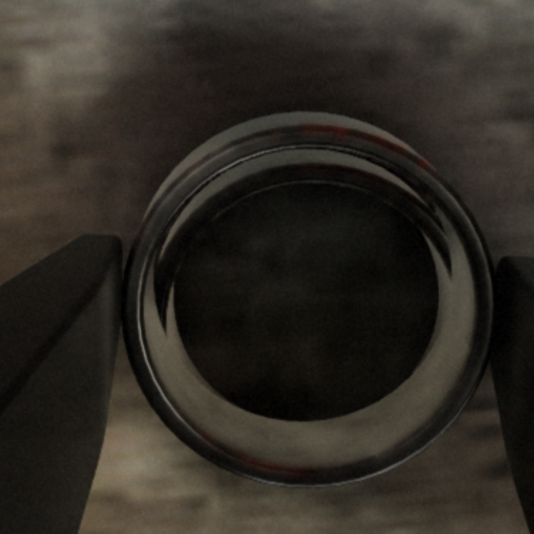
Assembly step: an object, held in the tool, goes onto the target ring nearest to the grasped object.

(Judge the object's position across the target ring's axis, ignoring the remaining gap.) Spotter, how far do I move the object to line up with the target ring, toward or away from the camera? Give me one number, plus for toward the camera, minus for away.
-6.2 mm
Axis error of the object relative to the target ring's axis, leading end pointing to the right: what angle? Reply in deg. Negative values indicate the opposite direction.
0
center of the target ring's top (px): [312, 328]
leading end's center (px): [302, 280]
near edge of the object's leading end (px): [268, 114]
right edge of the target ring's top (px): [478, 295]
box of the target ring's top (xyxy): [145, 163, 479, 485]
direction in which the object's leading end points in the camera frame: [0.01, -0.16, 0.99]
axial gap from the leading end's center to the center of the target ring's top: 1.8 mm
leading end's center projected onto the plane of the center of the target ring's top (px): [301, 276]
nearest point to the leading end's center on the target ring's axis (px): [313, 332]
